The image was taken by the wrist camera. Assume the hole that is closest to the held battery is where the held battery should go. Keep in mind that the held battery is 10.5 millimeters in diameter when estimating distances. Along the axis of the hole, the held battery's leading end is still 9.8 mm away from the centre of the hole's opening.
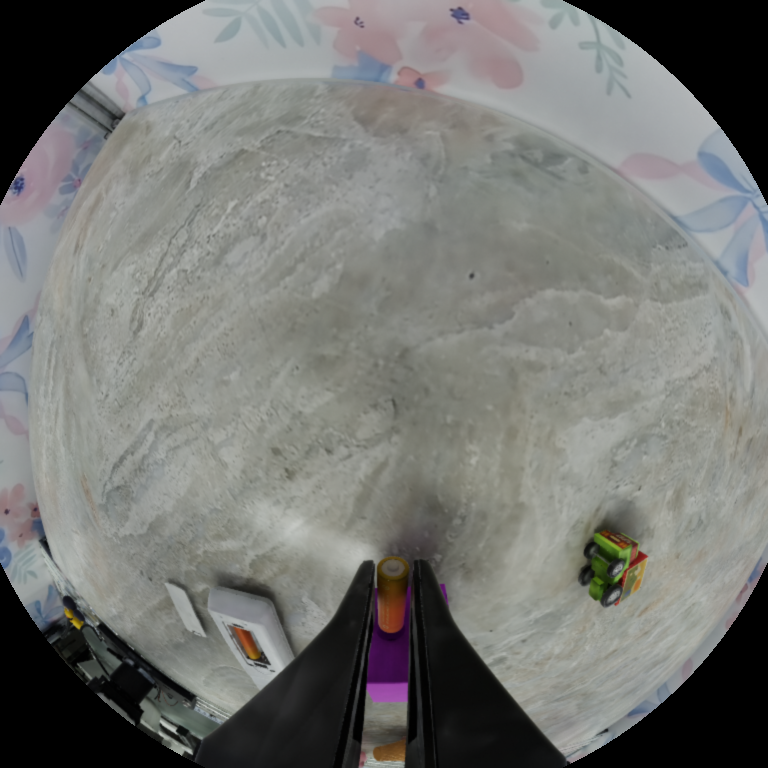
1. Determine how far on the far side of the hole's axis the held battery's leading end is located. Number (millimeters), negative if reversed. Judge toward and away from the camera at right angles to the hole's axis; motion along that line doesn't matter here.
-2

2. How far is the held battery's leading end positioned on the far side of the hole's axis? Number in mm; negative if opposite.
-2

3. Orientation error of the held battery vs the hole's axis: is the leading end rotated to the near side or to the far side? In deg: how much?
Far side, 1 deg

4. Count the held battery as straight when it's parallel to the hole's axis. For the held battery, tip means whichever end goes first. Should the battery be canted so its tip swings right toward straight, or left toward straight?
Right

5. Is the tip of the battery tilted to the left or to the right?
The tip is tilted to the left.

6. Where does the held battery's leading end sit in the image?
(391, 623)

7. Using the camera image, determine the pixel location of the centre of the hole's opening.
(390, 628)

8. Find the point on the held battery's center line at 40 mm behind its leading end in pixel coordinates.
(392, 572)

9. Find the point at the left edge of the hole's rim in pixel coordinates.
(375, 630)

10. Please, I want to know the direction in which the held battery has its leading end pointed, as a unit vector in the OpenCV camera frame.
[0.00, 0.96, 0.29]

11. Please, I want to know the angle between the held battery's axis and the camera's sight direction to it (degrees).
26 deg

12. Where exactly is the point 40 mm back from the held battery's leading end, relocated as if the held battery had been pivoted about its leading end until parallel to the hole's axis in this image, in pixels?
(384, 571)

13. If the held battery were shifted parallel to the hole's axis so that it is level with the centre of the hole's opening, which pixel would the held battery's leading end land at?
(392, 632)

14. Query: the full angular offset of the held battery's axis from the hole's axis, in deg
4 deg
